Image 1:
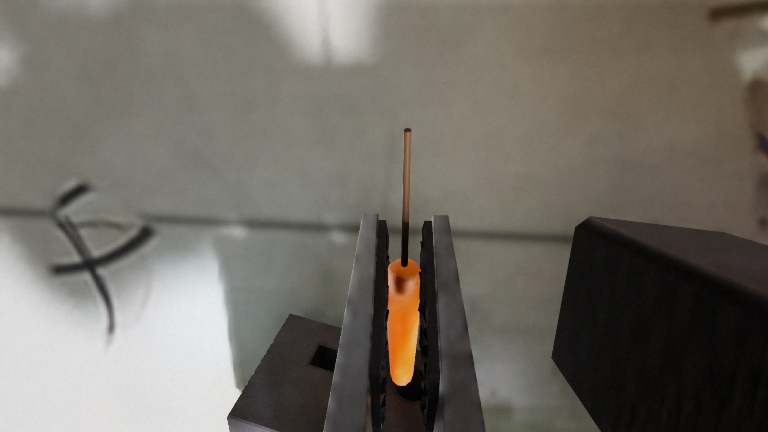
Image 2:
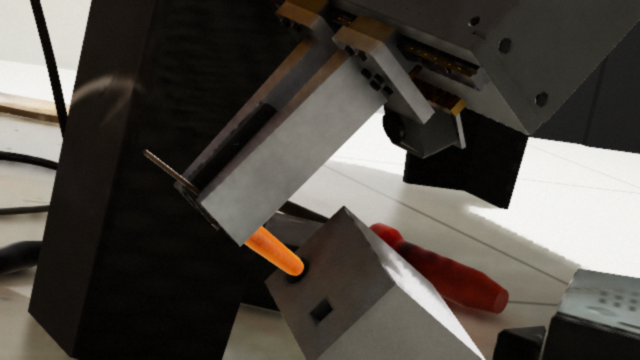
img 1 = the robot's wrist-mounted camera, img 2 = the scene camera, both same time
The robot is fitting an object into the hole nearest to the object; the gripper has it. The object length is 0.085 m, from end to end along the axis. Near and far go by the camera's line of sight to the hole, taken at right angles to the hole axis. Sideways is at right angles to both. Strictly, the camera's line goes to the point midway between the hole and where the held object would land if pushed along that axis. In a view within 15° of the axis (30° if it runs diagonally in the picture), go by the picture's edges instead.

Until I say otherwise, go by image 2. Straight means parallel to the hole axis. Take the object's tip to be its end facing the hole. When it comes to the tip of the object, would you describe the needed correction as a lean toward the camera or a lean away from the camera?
Toward
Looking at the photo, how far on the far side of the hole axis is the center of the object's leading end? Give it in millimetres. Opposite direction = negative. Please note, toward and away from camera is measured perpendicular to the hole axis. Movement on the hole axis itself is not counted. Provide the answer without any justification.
-4.0
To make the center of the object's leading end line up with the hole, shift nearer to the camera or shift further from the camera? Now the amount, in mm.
Further, 4.0 mm
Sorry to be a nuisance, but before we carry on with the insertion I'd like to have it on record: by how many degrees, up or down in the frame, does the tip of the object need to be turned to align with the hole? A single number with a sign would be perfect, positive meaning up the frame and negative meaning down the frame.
-2°
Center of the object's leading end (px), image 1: x=401, y=379
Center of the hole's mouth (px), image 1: x=413, y=384
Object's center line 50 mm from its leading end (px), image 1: x=404, y=254
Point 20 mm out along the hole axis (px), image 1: x=420, y=342
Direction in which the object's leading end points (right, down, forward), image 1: [0.00, 0.82, 0.57]
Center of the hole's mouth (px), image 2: x=297, y=270
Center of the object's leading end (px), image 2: x=298, y=269
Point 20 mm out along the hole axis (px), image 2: x=263, y=242
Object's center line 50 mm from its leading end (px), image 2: x=211, y=202
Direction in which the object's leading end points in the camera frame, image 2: [0.62, 0.51, 0.60]
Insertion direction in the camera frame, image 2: [0.63, 0.56, 0.53]
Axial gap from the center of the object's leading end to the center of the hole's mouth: 2.5 mm
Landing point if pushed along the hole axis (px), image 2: x=303, y=273
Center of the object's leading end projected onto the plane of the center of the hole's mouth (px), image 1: x=400, y=384
